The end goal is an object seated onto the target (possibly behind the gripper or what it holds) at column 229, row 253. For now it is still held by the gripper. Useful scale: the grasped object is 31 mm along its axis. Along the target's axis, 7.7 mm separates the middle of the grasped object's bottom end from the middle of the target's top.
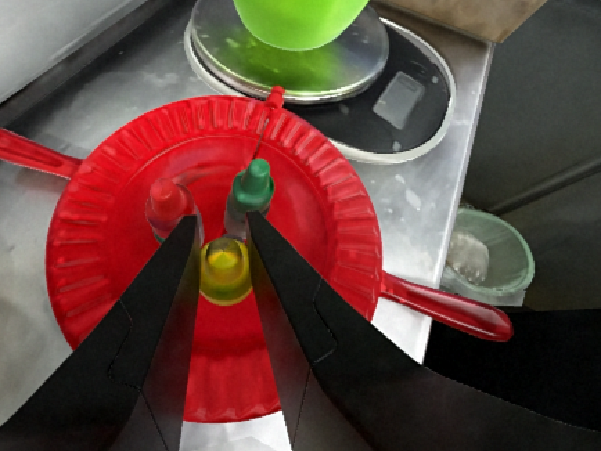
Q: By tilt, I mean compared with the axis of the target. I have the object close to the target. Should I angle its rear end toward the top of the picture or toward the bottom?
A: Bottom

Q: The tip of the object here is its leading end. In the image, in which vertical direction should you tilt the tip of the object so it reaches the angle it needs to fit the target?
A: Up

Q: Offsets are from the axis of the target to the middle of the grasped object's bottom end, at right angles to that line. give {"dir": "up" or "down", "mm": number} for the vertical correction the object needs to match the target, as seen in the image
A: {"dir": "up", "mm": 10}

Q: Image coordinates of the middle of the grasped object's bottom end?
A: (226, 275)

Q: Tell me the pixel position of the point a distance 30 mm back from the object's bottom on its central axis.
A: (223, 253)

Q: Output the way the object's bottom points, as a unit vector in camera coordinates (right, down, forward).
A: [-0.07, 0.50, 0.86]

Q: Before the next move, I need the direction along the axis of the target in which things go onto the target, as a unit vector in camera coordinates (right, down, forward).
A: [-0.08, 0.47, 0.88]

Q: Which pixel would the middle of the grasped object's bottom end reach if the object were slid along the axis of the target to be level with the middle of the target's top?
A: (226, 278)
